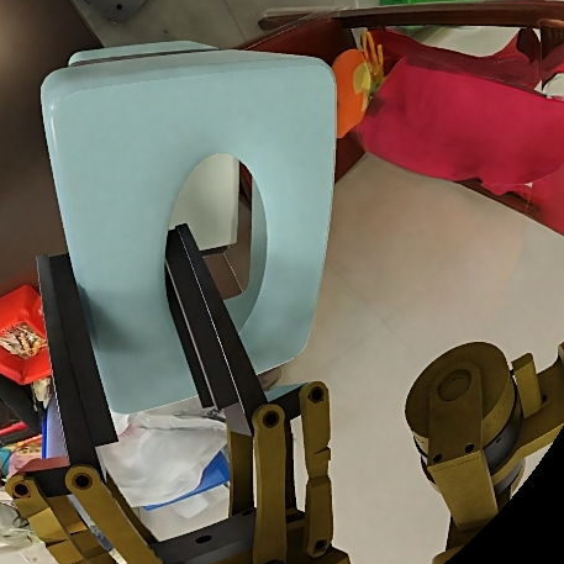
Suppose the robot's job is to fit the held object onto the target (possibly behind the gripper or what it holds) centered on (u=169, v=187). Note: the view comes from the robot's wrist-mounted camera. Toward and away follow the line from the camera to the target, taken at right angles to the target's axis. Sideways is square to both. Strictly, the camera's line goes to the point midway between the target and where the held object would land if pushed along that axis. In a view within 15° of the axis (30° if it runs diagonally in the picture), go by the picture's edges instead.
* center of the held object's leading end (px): (167, 206)
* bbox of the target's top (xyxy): [79, 94, 239, 268]
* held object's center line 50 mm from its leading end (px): (203, 249)
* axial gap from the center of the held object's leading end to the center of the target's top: 19 mm
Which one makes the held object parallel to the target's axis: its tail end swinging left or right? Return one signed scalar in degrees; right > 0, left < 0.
-6
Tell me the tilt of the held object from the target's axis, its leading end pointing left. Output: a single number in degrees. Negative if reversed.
6
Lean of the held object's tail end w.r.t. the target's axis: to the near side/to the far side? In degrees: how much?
near side, 1 degree
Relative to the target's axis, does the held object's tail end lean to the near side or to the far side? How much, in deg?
near side, 1 degree
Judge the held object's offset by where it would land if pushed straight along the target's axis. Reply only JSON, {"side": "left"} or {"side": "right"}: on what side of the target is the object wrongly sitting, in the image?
{"side": "left"}
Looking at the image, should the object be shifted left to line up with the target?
No
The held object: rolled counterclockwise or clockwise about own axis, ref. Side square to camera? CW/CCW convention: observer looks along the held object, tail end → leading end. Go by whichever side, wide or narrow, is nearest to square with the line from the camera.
clockwise
